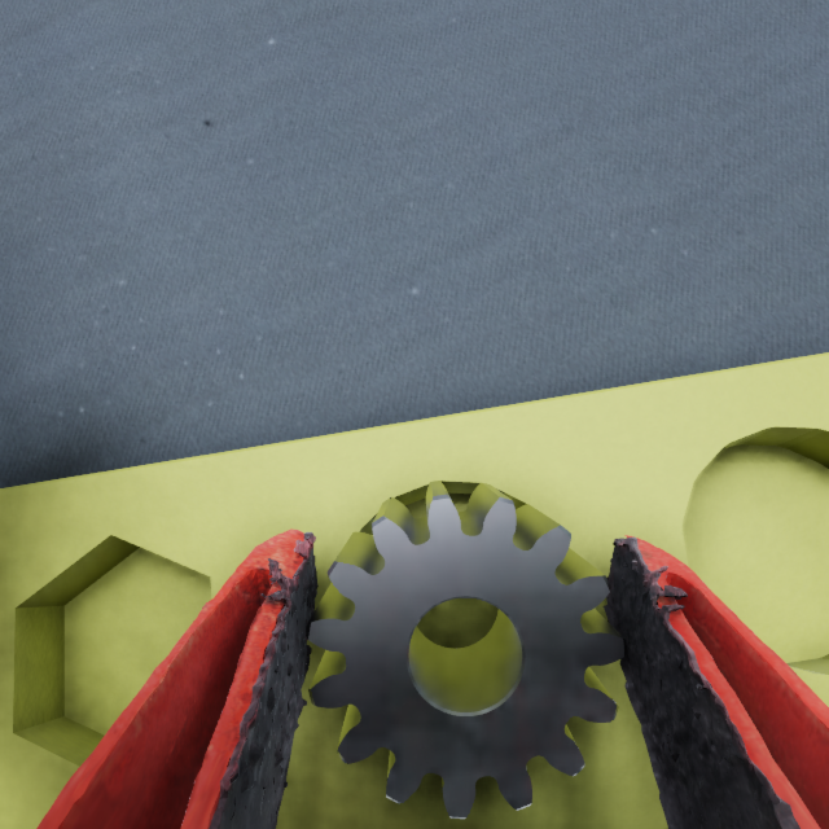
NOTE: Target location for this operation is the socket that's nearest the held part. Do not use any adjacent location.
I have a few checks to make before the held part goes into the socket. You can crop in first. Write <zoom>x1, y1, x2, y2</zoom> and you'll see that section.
<zoom>230, 379, 680, 829</zoom>
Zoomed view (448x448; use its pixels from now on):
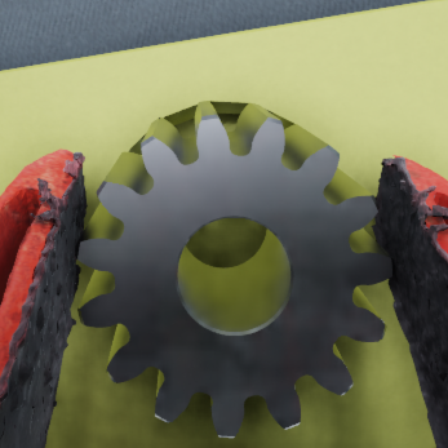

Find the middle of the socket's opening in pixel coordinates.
(225, 219)

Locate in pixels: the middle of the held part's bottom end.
(223, 223)

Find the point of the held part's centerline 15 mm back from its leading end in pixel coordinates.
(229, 250)

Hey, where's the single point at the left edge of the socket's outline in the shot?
(106, 219)

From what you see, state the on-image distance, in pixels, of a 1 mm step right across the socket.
5.6

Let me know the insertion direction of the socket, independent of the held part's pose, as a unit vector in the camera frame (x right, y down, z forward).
[0.07, 0.26, 0.96]

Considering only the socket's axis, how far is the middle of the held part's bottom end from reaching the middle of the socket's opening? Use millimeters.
Hard to tell from nearly end-on: about 0 to 11 mm. A look from the side would help.

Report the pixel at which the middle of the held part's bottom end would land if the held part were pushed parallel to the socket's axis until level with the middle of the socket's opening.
(223, 222)

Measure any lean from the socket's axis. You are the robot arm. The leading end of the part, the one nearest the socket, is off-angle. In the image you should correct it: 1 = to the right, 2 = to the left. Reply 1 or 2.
1

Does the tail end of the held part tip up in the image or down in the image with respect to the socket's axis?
down

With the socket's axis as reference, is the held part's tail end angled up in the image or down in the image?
down

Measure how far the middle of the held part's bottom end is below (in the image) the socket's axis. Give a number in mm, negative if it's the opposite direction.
0.6
